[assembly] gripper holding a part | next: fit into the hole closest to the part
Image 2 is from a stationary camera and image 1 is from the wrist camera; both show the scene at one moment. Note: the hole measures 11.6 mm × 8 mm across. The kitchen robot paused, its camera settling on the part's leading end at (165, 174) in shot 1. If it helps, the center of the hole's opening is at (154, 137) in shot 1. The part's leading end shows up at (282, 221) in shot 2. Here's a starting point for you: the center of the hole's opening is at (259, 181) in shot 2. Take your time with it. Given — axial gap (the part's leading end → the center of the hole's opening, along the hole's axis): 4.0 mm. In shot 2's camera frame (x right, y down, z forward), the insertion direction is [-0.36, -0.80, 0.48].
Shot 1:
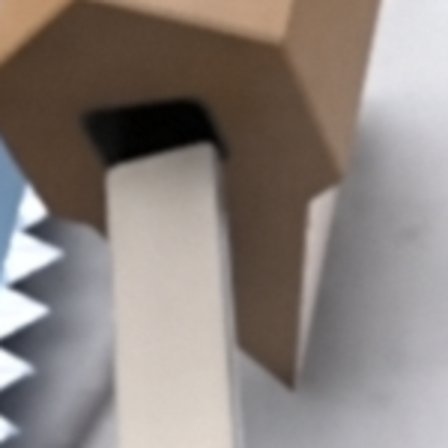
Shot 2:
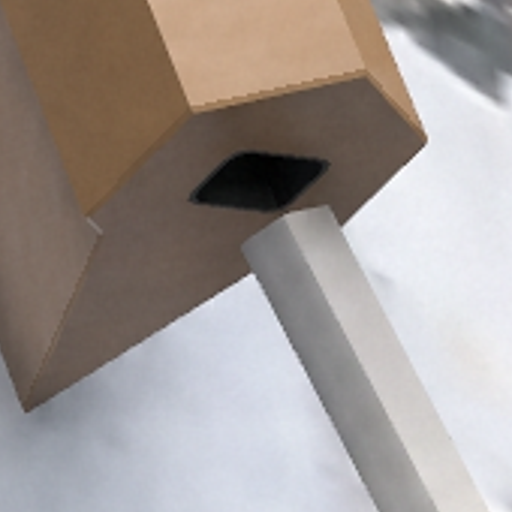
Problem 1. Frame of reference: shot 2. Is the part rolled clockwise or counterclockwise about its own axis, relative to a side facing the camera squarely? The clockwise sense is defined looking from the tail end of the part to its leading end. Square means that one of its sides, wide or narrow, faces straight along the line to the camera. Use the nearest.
counterclockwise

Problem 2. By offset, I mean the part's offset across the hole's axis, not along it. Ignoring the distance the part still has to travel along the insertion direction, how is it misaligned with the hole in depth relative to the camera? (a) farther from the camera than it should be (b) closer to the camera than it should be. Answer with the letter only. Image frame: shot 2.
a

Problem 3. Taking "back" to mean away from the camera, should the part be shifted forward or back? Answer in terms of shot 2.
forward

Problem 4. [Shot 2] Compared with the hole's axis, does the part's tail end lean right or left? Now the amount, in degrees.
right, 5.5°

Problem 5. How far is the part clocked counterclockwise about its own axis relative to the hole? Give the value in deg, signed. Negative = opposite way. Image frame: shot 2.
-11.1

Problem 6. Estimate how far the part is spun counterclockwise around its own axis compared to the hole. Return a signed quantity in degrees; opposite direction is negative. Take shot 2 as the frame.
-11.1

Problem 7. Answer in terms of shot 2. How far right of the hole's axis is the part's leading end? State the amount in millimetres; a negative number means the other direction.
0.6

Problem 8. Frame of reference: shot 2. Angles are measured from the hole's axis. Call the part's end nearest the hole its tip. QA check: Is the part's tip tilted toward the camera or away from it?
The tip is tilted 13.1° toward the camera.
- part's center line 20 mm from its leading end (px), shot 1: (176, 362)
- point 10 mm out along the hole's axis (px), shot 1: (131, 225)
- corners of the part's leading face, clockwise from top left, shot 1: (102, 160), (214, 140), (226, 188), (117, 207)
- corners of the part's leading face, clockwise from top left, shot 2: (230, 239), (279, 204), (333, 203), (285, 238)
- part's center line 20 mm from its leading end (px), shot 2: (379, 405)
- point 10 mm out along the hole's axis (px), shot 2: (294, 269)
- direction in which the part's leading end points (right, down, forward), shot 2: [-0.47, -0.84, 0.26]
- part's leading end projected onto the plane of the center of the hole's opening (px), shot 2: (268, 187)
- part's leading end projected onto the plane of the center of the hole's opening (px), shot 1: (174, 139)
